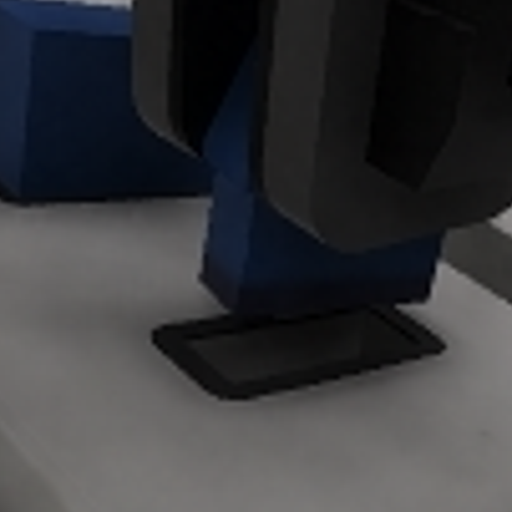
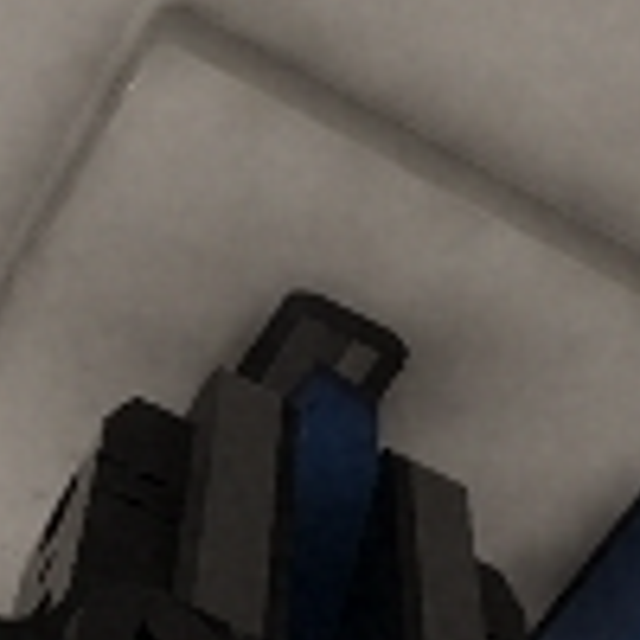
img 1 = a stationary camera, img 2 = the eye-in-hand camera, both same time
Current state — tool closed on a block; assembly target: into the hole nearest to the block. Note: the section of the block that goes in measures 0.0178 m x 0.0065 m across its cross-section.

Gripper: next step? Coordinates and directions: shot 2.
Roll the block 8° counterclockwise, as seen from its back end. Then slide it straight in.
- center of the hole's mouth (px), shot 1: (308, 340)
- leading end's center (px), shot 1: (319, 291)
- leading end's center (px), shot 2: (285, 450)
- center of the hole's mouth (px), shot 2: (287, 417)
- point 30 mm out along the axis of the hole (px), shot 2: (255, 635)
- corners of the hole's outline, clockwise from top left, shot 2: (303, 312), (382, 353), (272, 516), (196, 479)
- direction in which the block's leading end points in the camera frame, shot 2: [0.03, -0.58, 0.81]
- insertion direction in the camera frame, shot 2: [0.05, -0.57, 0.82]
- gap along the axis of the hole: 4.3 mm
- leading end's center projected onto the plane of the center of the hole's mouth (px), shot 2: (289, 422)
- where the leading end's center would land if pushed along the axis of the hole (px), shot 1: (309, 337)
